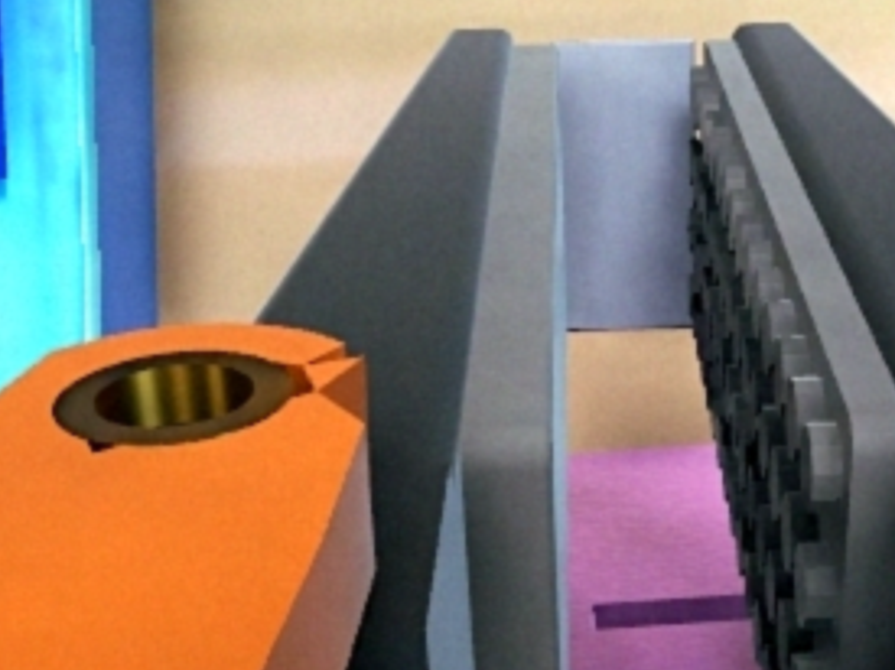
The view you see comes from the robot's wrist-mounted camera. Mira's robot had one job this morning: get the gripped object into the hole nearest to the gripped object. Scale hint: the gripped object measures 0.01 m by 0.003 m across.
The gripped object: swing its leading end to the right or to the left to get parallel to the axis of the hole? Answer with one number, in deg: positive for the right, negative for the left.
+3.1
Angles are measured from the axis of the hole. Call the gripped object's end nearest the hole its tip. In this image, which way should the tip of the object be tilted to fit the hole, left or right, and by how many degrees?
Right, 3.1 degrees
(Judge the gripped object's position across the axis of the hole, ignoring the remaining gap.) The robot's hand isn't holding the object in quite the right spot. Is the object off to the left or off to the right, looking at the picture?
It's off to the left.
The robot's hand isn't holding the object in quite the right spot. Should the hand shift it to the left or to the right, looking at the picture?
It should shift it to the right.
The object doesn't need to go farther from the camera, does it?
No, it doesn't.
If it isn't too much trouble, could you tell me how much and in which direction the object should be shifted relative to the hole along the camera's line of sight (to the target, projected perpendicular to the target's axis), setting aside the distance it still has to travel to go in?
5 mm toward the camera
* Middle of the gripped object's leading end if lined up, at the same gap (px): (663, 334)
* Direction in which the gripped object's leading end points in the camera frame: [0.02, 0.97, 0.24]
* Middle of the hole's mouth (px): (682, 610)
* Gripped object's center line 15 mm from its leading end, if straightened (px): (611, 115)
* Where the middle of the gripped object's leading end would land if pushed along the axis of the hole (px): (646, 593)
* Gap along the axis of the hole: 20 mm
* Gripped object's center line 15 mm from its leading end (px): (623, 115)
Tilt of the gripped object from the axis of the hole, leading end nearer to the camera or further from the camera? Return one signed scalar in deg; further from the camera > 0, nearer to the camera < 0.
-0.2
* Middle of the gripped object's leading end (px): (627, 328)
